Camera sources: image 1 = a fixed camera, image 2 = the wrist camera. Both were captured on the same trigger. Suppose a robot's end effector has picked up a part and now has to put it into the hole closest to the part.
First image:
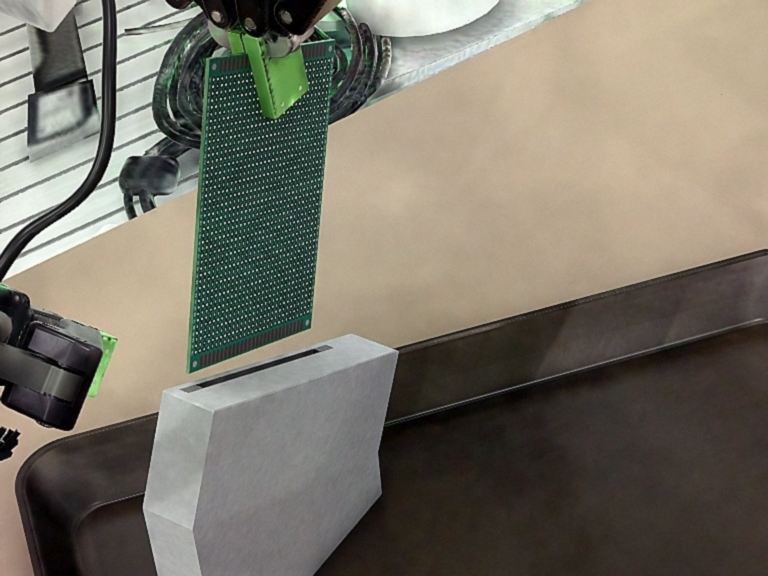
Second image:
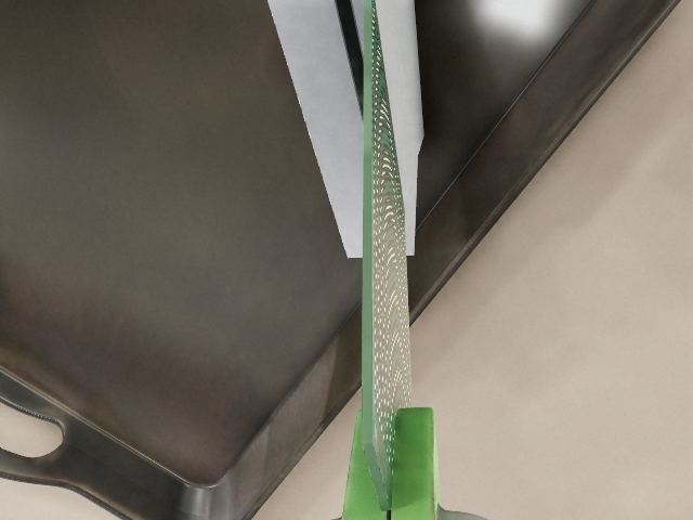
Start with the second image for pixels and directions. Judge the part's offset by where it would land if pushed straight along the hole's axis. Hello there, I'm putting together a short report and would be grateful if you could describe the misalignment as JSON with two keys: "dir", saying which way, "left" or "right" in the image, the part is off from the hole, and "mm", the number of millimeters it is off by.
{"dir": "right", "mm": 6.7}
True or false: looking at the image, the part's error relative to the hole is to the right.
True
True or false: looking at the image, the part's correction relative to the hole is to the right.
False
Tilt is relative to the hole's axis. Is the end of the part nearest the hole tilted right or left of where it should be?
left
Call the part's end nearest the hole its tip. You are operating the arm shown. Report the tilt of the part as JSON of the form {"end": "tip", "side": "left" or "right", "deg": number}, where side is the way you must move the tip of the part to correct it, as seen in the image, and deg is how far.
{"end": "tip", "side": "right", "deg": 3}
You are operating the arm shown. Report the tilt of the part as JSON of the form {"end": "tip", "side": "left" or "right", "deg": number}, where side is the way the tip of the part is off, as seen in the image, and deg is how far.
{"end": "tip", "side": "left", "deg": 3}
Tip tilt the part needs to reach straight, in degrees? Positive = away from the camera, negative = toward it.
-5°
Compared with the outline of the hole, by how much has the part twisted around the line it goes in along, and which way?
Clockwise, 2°.
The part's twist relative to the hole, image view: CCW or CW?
CW
